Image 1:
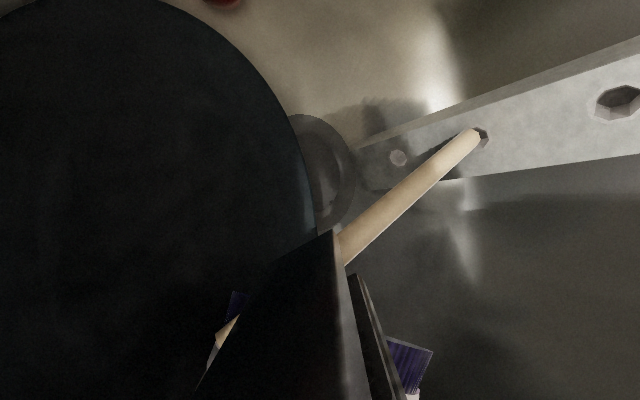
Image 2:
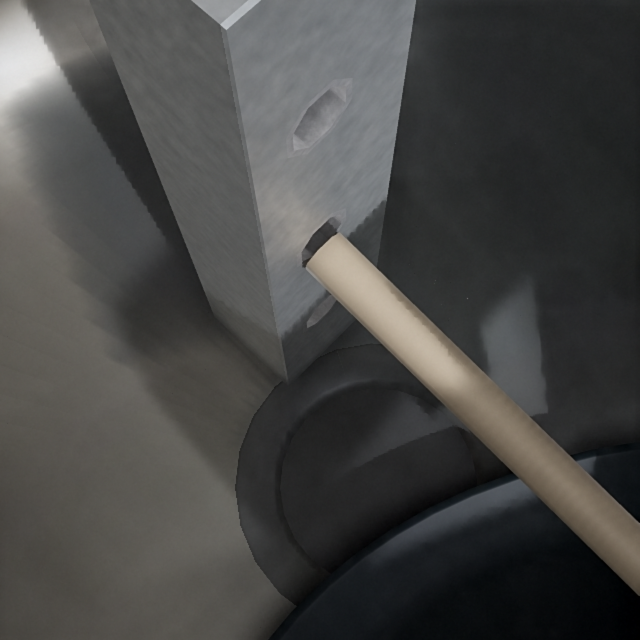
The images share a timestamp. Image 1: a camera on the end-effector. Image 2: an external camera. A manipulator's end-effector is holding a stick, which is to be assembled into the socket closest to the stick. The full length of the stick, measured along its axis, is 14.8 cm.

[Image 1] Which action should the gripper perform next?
Swing the stick's back end 6.6 degrees right and 4.7 degrees up in the image, pivoting on its leading end. Shift the stick 2.2 mm right. Then slide it straight in.
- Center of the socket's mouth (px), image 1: [474, 138]
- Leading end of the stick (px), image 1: [469, 138]
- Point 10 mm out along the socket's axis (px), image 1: [468, 146]
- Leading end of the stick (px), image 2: [322, 250]
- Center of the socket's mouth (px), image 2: [321, 237]
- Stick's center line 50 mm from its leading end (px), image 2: [488, 412]
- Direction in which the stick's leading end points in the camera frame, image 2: [-0.71, -0.70, 0.08]
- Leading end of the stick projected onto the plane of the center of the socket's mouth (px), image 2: [316, 245]
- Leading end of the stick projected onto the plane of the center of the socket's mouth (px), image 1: [470, 136]
